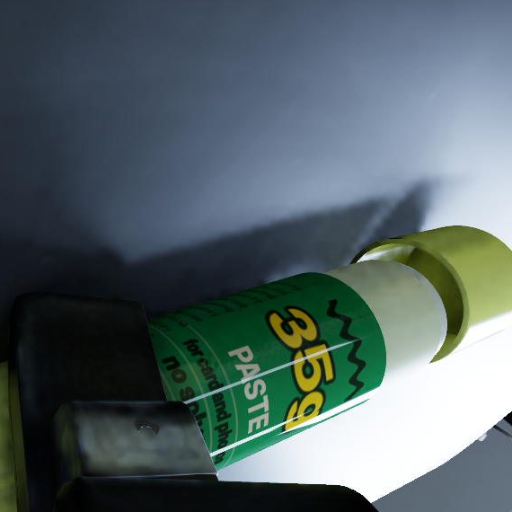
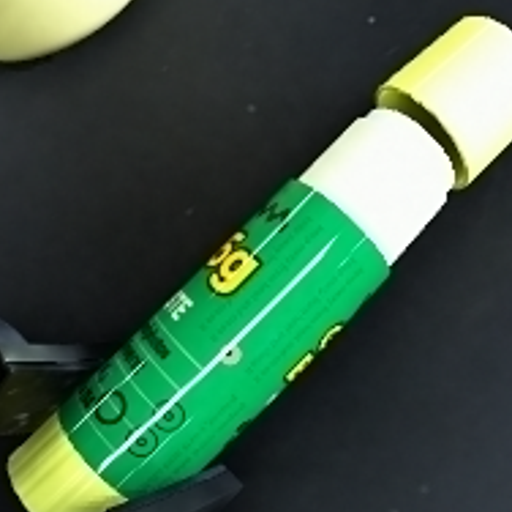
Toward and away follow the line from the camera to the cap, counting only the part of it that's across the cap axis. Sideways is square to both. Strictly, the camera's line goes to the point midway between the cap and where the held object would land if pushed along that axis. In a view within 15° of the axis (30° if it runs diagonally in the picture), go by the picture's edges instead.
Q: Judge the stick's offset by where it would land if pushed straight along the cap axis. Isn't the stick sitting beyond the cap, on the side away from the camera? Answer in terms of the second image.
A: No

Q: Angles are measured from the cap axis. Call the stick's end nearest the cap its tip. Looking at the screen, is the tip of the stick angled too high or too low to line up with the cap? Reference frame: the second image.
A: Too high

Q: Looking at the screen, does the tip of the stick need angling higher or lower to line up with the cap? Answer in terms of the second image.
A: Lower
